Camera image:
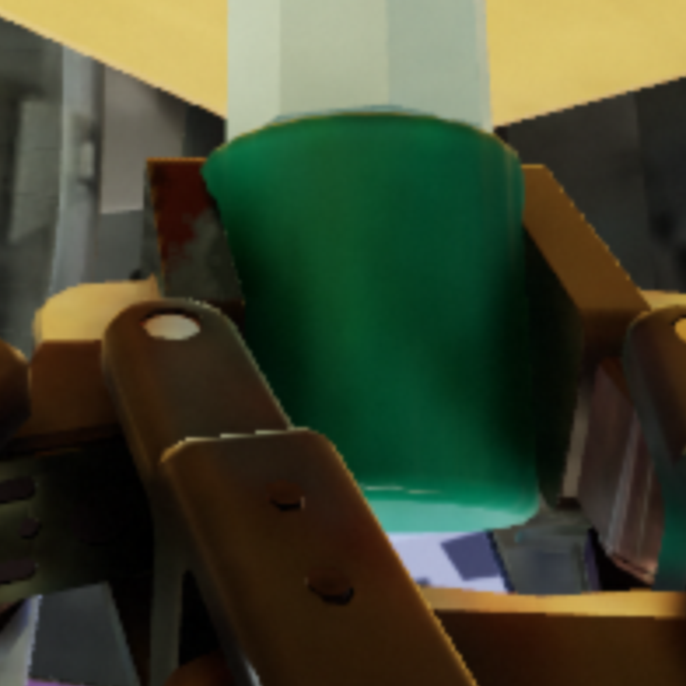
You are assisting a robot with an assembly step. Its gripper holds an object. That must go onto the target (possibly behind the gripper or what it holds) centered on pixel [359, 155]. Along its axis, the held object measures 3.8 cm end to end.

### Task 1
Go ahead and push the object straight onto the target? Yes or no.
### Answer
Yes. It's lined up and straight, so slide it straight on.
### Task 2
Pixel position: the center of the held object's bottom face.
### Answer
(356, 164)
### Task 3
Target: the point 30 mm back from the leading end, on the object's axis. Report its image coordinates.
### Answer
(365, 436)
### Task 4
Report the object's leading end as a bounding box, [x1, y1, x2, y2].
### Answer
[200, 105, 521, 212]
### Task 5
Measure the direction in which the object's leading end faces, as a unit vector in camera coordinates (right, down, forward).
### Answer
[0.05, -0.94, 0.34]
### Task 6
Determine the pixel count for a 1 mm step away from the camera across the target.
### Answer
3.2
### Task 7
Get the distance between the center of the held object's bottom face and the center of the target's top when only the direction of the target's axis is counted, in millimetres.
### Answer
0.8 mm
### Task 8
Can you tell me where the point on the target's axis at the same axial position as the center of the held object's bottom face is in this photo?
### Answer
(360, 162)
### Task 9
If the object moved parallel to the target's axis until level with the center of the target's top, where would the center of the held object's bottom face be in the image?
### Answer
(356, 157)
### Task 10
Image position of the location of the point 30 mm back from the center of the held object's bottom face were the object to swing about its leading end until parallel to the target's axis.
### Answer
(364, 436)
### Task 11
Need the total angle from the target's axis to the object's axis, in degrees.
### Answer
1°
